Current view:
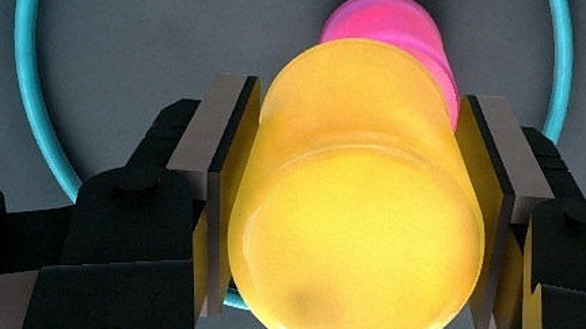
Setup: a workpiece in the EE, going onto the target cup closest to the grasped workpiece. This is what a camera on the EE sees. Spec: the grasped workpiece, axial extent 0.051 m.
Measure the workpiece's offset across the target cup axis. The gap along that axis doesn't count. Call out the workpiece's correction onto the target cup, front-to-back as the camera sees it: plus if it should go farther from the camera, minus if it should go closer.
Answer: -3.0 mm
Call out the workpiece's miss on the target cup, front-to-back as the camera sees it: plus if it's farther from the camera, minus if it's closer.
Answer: +3.0 mm
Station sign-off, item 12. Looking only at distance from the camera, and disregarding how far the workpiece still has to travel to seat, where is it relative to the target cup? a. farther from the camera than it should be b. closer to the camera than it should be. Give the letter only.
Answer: a
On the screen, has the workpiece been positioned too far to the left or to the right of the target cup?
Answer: It has been positioned too far to the left.
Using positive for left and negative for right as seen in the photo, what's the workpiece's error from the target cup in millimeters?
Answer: +7.0 mm
